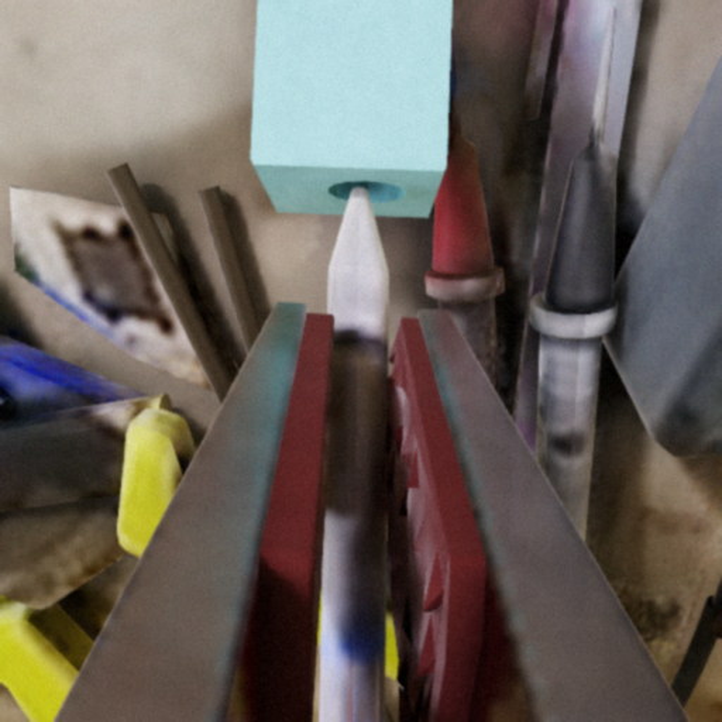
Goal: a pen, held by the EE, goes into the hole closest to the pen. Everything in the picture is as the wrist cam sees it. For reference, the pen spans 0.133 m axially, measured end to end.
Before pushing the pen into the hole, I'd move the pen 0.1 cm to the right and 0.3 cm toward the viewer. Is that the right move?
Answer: Not yet. That move goes the wrong way. Swing the pen's tail end 5° away from the viewer, pivoting on its leading end. Move the pen 0.1 cm to the right and 0.3 cm away from the viewer. Then guide it straight in.
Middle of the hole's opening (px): (366, 192)
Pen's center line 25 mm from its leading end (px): (356, 393)
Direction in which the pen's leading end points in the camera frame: [0.02, -0.99, 0.13]

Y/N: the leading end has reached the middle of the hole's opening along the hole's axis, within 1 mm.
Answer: Yes
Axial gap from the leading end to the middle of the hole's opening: 0.0 cm
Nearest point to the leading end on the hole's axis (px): (366, 195)
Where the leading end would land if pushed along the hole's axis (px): (359, 185)
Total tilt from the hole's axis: 5°
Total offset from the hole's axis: 0.3 cm
